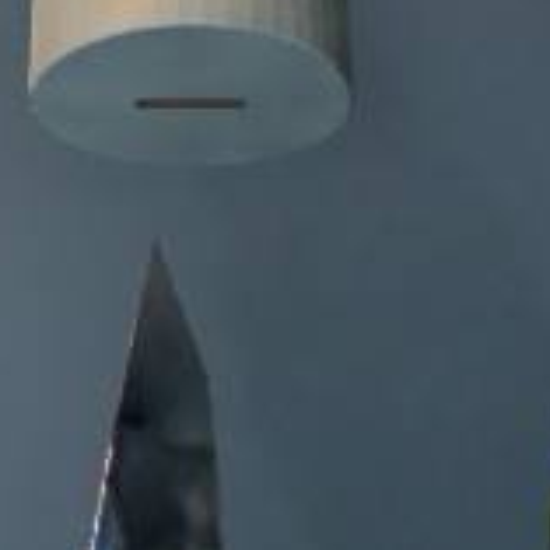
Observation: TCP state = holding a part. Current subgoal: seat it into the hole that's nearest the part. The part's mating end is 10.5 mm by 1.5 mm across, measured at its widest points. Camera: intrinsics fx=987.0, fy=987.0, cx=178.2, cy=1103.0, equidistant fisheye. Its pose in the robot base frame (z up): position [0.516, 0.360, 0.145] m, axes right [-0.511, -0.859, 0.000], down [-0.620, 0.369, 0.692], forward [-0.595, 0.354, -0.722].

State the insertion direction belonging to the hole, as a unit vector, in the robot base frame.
[0.82, -0.49, -0.29]
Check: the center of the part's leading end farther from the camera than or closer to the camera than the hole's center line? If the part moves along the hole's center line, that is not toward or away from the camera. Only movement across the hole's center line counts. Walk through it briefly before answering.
Leading end at [153, 234], hole at [191, 103]
Gap along the axis ≈ 16.1 mm
Pushed straight in, it lands at [154, 112]
Its miss has a component of 9.4 px farther from the camera
Scale that way ≈ 4.3 px/mm
Offset = 9.4 / 4.3 = 2.2 mm
Final answer: Farther
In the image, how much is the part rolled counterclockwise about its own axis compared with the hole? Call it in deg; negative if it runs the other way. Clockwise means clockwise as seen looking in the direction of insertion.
-13
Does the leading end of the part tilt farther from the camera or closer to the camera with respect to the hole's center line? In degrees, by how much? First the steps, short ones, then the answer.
If it were straight, the part would be seen about 66° from end-on
It's seen about 70° from end-on
Its back end leans 70 - 66 = 4° farther from the camera, so its leading end points closer to the camera
Final answer: Closer, 4°
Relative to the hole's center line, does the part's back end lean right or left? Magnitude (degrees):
Right, 3°
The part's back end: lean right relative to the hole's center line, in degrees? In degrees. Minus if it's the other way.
3
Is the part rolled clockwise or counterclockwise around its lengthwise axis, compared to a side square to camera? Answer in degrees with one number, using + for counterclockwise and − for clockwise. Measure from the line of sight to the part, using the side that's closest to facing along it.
-12
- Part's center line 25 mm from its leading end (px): [164, 453]
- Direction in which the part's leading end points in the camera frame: [-0.04, -0.86, -0.51]
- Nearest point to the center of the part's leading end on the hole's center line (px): [191, 226]
